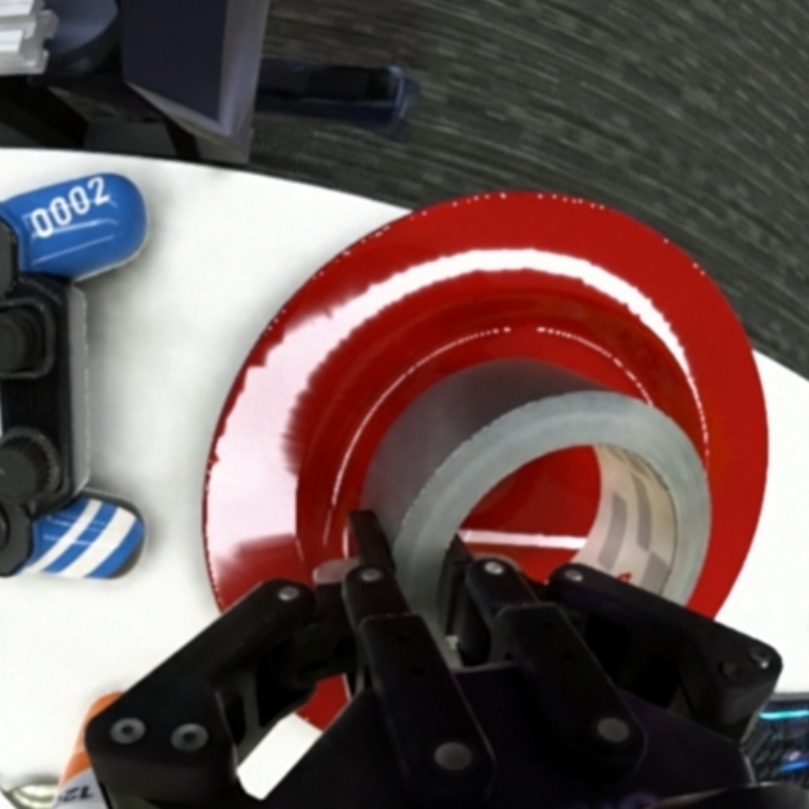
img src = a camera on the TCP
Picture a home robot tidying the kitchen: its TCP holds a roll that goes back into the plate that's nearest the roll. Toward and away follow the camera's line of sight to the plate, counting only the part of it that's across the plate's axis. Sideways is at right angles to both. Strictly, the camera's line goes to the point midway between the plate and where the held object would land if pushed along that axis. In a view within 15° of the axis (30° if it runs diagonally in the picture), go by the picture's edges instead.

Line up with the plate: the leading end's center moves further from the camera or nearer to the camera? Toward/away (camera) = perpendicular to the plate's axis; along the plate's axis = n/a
further

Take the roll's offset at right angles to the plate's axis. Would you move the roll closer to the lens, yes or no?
No

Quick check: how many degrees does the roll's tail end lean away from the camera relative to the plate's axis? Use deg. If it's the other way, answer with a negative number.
1

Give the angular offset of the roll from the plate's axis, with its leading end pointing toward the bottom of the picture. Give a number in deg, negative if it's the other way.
0

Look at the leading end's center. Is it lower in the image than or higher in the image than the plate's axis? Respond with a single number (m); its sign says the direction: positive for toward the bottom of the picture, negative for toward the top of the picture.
-0.001
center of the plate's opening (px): [533, 537]
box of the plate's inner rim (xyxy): [215, 213, 757, 759]
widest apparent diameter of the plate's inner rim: 582 px
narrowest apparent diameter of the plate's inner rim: 507 px
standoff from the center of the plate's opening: 0.021 m
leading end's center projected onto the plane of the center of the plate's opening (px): [488, 486]
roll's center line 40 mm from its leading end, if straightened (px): [556, 559]
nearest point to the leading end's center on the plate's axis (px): [554, 560]
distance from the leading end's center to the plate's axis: 0.031 m
